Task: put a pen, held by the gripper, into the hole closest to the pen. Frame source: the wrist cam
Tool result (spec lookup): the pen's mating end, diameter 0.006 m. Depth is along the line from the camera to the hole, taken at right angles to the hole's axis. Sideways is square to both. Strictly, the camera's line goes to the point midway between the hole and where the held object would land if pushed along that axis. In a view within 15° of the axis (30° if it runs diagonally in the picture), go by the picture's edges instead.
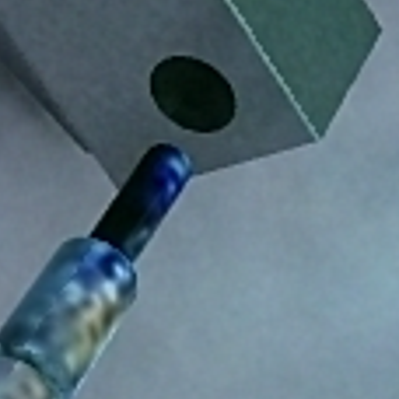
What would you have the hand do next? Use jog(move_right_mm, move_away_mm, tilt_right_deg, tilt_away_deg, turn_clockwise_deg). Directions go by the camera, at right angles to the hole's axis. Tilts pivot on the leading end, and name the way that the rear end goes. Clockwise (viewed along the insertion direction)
jog(-2.2, -3.2, 0, -2, 0)

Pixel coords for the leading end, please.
(171, 160)

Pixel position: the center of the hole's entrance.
(192, 94)

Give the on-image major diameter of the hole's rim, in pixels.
94

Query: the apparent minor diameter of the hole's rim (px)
68

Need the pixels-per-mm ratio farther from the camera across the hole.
6.1

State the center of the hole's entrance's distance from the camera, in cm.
20.7 cm

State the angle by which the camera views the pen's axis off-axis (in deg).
47

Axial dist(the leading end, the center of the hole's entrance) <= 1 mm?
No

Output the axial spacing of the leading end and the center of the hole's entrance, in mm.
7.8

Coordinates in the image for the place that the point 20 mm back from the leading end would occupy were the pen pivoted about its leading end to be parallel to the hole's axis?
(99, 270)

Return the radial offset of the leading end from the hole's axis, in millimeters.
3.9
